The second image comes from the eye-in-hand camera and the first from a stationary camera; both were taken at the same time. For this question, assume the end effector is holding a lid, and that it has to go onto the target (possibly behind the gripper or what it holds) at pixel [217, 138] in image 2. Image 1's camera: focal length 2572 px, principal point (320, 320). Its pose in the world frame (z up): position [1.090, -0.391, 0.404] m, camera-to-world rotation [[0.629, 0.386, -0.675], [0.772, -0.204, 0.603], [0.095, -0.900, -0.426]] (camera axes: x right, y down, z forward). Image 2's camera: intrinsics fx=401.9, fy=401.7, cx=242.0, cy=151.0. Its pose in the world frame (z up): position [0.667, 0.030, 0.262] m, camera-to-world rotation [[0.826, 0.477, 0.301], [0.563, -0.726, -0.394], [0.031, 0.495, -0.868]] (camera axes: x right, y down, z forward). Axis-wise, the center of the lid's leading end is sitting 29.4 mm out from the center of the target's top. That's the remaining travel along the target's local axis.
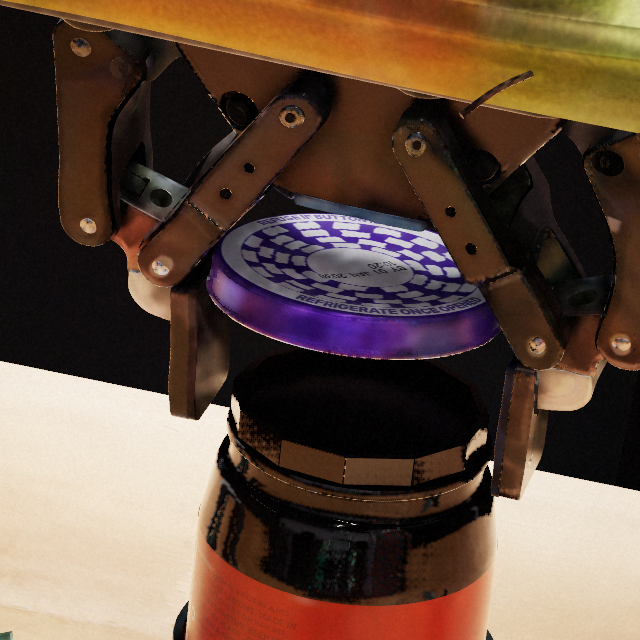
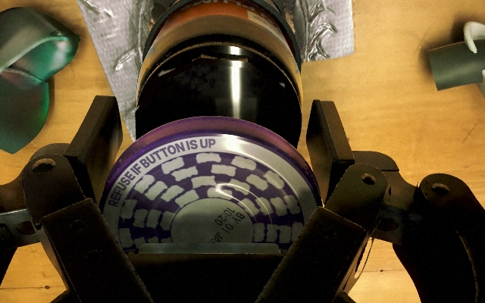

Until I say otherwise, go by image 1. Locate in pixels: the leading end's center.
(355, 301)
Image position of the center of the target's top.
(361, 397)
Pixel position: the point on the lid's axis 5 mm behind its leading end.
(358, 280)
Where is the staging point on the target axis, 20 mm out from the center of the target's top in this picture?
(370, 319)
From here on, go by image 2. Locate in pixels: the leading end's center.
(213, 216)
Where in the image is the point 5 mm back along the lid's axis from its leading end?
(212, 226)
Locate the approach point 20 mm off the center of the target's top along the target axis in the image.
(216, 168)
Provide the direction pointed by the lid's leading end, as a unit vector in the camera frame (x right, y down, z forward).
[-0.03, -0.43, 0.90]
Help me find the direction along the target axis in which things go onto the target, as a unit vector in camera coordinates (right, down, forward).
[-0.03, -0.50, 0.87]
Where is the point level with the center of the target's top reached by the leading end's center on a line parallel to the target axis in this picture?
(215, 166)
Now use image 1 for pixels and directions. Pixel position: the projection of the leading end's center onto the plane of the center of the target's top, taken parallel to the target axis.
(342, 417)
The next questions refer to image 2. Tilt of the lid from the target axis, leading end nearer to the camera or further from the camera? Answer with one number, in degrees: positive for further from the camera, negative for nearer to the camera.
4
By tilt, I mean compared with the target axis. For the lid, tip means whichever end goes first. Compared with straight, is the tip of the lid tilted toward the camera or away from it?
The tip is tilted 4° away from the camera.
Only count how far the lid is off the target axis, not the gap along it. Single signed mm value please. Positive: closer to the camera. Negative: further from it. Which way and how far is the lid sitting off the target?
-11.8
